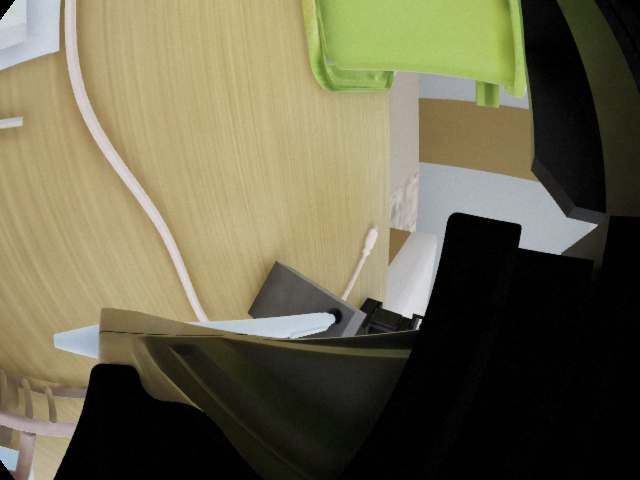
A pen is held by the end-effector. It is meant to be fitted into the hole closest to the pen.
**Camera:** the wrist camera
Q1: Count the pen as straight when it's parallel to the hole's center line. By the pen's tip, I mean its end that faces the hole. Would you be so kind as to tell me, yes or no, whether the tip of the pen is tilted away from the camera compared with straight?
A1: Yes

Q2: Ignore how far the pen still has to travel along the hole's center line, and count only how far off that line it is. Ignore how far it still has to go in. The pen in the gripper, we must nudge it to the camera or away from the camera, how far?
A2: To the camera, 1 mm.

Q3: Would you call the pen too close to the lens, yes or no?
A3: No

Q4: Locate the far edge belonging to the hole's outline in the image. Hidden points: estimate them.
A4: (325, 315)

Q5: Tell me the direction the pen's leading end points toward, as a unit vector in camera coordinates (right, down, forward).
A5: [0.44, 0.19, 0.88]

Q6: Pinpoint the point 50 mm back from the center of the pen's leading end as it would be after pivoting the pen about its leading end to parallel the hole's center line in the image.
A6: (286, 313)

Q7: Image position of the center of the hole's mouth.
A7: (333, 316)

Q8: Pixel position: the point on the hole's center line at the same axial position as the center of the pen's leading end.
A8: (332, 316)

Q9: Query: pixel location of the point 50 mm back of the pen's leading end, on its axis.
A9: (287, 326)

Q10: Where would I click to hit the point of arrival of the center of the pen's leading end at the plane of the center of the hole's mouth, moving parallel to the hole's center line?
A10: (331, 319)

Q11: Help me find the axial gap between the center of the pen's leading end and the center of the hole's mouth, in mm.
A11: 2 mm

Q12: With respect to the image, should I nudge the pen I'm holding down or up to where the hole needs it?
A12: up

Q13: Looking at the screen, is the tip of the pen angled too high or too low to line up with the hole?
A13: Too high

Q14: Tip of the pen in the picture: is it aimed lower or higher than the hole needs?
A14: higher
